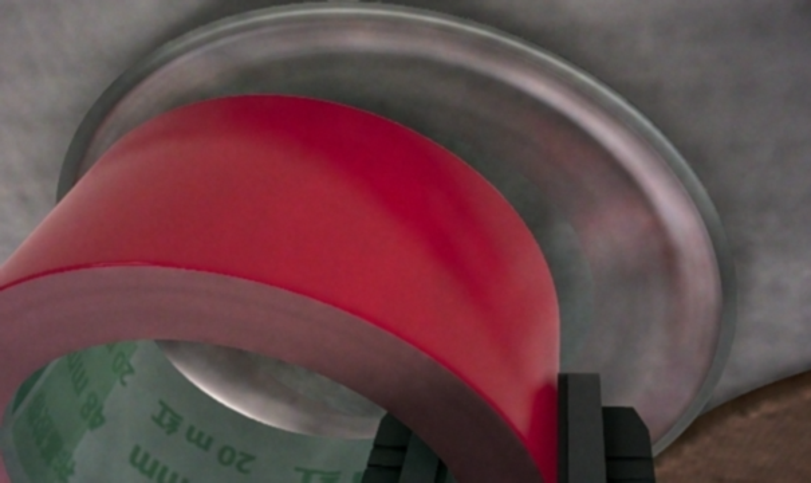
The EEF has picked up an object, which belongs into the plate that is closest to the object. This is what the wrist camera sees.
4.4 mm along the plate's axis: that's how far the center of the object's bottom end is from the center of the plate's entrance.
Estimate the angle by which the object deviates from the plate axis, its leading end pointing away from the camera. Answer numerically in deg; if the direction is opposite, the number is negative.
+2.0
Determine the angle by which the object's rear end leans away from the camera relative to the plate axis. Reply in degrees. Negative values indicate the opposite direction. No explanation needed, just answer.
-2.0
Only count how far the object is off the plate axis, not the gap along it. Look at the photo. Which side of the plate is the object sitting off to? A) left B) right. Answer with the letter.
A
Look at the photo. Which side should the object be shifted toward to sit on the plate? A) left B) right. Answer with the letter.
B
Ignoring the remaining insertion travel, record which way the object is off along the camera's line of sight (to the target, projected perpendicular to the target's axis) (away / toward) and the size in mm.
Toward, 0.9 mm
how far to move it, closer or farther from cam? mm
farther, 0.9 mm
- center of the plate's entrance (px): (383, 327)
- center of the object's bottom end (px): (310, 317)
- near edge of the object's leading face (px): (366, 110)
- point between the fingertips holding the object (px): (514, 440)
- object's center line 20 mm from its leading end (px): (283, 390)
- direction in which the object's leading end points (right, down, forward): [0.14, -0.60, 0.79]
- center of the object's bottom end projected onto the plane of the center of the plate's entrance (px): (315, 303)
